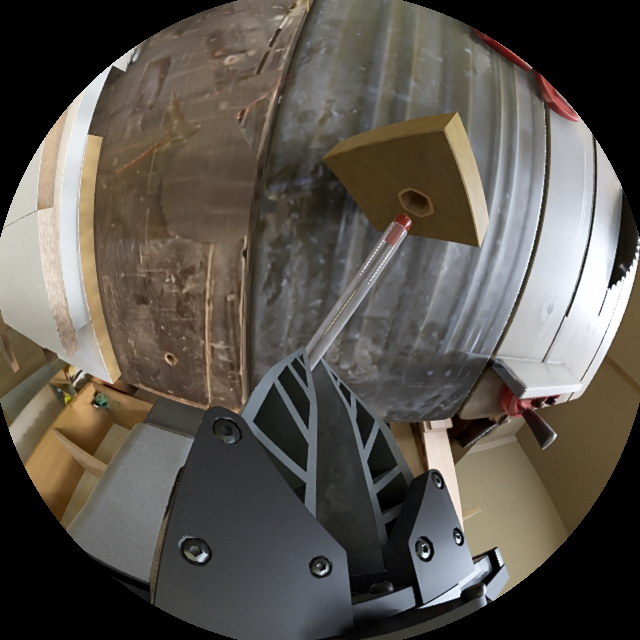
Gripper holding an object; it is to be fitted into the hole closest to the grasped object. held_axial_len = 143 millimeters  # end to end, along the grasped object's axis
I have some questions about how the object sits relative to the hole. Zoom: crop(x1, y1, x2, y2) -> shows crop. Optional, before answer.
crop(350, 160, 470, 280)
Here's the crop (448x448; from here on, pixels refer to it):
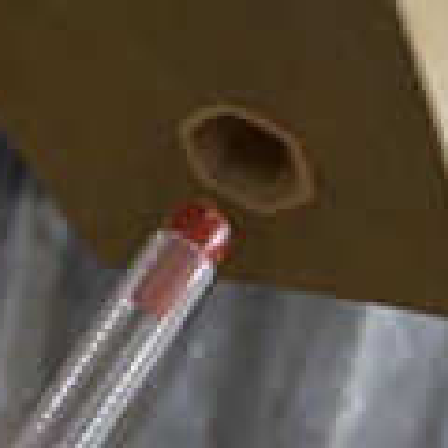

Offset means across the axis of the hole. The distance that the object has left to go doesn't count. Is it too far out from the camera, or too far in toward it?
Too far out from the camera, 2 mm.

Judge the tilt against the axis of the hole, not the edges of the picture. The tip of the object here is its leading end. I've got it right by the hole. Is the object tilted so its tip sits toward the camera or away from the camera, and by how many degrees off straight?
Tip toward the camera, 12°

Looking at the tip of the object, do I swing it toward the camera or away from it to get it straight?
Away

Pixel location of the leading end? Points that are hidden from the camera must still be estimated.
(209, 214)

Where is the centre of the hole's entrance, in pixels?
(244, 160)

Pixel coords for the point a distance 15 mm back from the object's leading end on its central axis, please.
(139, 319)

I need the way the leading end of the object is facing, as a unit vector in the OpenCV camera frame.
[0.56, -0.81, -0.16]

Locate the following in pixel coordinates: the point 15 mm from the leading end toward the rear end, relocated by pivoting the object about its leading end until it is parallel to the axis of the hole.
(146, 310)

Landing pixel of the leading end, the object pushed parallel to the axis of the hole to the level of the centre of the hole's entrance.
(237, 170)
